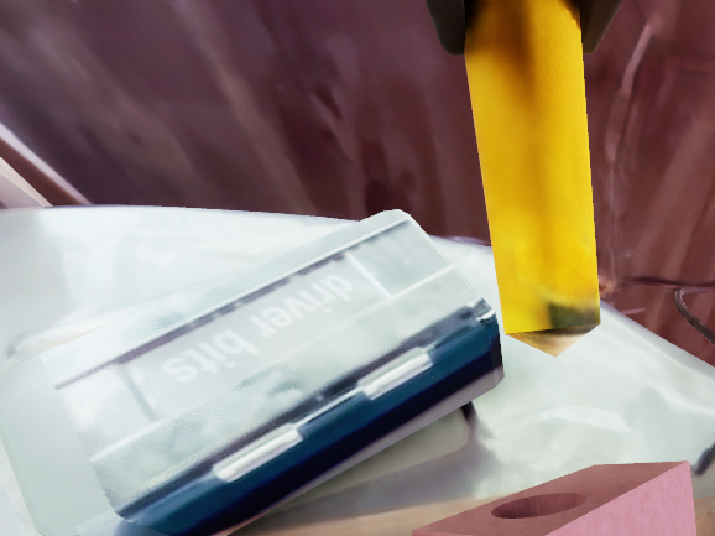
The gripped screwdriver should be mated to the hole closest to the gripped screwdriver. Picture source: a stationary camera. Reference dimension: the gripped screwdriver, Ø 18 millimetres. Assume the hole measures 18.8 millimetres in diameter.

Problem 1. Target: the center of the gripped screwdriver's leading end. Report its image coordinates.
(555, 357)

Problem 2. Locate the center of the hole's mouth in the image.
(539, 504)

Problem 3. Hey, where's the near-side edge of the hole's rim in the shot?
(538, 516)

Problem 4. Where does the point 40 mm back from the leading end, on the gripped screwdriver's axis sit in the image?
(528, 97)

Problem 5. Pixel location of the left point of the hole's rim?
(491, 511)

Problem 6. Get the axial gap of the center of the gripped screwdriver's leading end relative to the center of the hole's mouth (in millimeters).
27.6 mm

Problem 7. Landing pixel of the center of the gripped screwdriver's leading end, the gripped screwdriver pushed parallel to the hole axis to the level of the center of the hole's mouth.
(575, 498)

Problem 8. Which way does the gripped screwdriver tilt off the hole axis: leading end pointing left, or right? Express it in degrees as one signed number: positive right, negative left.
-1.4

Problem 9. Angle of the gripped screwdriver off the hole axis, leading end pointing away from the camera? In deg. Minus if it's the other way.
+11.0

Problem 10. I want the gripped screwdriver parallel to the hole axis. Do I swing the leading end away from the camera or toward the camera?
Toward

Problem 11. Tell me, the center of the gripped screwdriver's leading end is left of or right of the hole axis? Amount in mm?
Right, 7.2 mm

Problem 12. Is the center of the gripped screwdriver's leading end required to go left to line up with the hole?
Yes

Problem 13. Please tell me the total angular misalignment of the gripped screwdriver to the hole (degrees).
11.0°
